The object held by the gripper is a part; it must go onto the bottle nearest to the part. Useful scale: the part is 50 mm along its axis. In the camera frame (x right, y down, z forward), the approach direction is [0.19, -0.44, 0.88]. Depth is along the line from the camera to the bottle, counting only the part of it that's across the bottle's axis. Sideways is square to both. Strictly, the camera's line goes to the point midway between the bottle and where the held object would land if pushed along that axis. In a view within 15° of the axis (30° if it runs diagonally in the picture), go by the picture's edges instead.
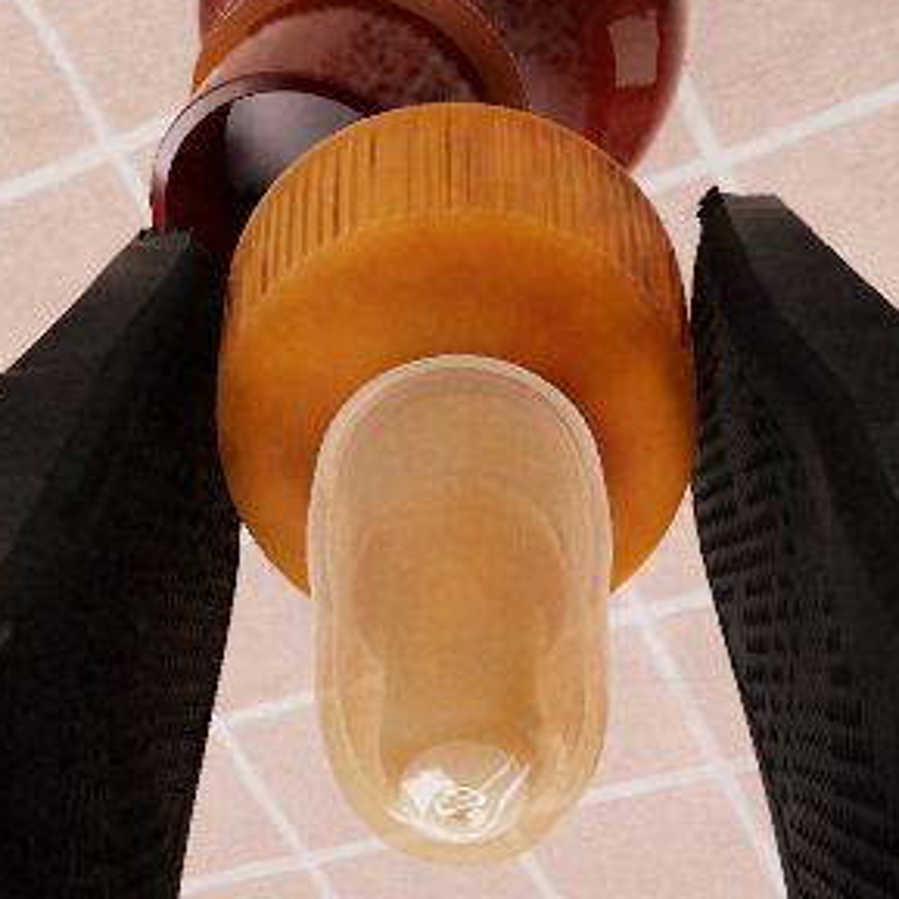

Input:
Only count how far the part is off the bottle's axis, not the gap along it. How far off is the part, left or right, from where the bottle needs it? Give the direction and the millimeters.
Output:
13.5 mm right
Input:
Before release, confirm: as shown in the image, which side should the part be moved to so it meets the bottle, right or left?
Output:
Left
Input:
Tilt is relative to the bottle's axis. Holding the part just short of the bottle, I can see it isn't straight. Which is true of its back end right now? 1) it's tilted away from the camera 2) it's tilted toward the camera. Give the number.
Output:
2
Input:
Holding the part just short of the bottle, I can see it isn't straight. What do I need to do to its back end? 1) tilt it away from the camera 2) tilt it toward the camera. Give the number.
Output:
1
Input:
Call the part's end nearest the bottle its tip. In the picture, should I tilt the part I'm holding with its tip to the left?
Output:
No
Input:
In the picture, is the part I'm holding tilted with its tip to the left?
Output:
Yes
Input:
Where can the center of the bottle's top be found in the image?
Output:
[298, 222]
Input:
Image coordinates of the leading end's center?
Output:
[456, 316]
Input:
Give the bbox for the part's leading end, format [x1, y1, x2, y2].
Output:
[228, 101, 682, 510]
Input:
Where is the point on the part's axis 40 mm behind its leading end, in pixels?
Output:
[453, 668]
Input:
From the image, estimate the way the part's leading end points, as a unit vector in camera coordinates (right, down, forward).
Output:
[-0.01, -0.40, 0.92]
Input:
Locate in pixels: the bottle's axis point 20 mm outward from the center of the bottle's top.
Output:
[211, 350]
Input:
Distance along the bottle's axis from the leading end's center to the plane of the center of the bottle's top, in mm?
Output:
8.3 mm
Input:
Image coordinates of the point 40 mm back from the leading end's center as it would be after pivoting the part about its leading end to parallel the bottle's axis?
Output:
[293, 691]
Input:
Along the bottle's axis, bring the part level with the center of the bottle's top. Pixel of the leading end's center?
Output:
[478, 265]
